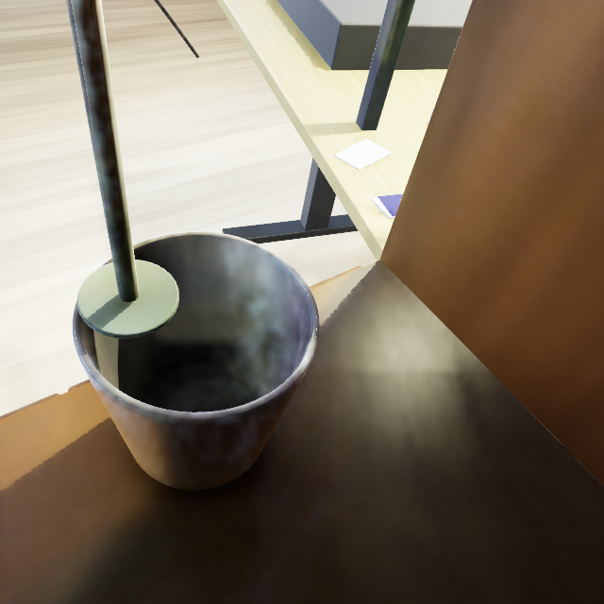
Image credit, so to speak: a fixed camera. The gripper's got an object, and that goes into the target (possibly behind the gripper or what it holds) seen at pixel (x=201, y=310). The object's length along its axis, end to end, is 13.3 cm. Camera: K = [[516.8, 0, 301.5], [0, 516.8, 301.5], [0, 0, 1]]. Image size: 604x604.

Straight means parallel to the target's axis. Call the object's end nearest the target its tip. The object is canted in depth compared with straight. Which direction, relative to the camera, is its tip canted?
Away from the camera
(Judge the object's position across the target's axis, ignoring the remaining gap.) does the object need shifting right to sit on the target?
yes
